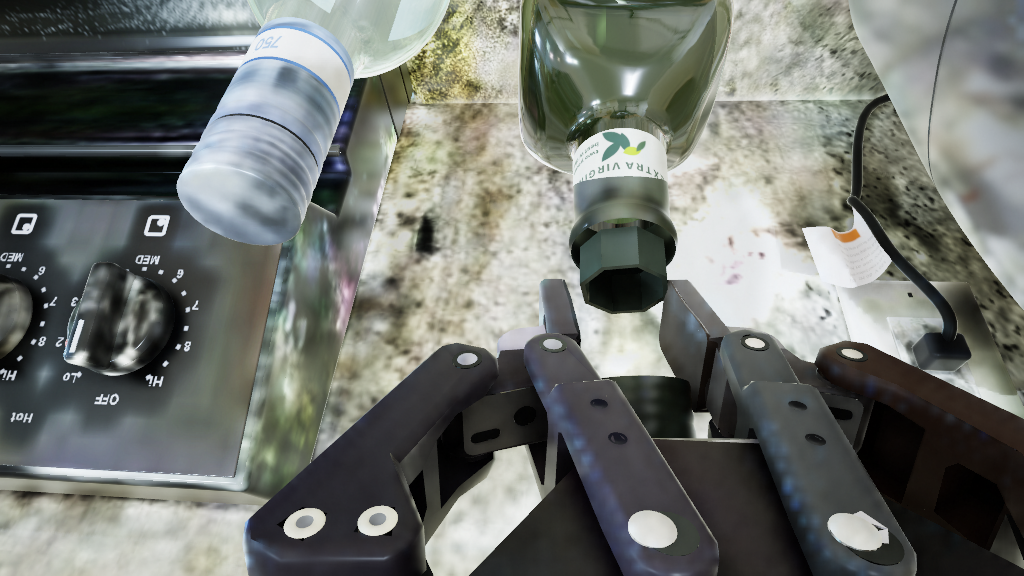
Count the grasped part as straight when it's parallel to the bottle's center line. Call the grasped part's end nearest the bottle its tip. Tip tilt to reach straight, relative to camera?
15° away from the camera.
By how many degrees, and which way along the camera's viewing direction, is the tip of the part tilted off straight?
15° toward the camera
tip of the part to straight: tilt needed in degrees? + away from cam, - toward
+15°
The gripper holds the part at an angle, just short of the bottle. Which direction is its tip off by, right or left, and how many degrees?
Left, 2 degrees
